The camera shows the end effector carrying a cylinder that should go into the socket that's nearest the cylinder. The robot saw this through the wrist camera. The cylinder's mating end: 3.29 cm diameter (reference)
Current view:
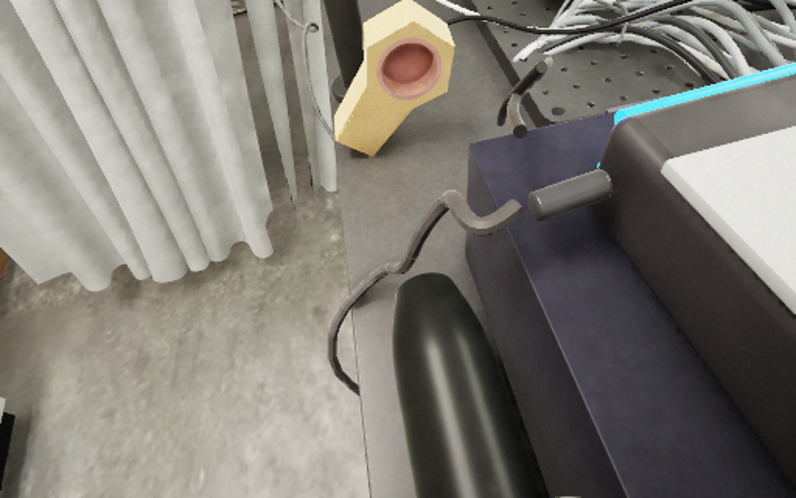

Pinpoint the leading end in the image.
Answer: (423,286)

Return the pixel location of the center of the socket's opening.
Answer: (409,70)

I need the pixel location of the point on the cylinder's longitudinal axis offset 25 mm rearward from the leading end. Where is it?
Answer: (437,339)

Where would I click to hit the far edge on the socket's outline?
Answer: (413,95)

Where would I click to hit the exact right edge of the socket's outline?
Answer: (437,64)

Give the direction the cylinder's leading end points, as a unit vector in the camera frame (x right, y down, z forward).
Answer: [-0.18, -0.78, 0.60]

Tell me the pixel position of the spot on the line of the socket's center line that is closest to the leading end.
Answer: (458,284)

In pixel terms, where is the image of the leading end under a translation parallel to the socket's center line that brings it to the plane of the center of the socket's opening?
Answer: (386,71)

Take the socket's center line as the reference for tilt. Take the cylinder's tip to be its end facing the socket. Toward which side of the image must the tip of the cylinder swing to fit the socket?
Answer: Right

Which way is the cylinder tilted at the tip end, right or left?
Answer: Left

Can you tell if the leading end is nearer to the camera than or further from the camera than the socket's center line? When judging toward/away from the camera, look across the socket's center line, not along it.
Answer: nearer
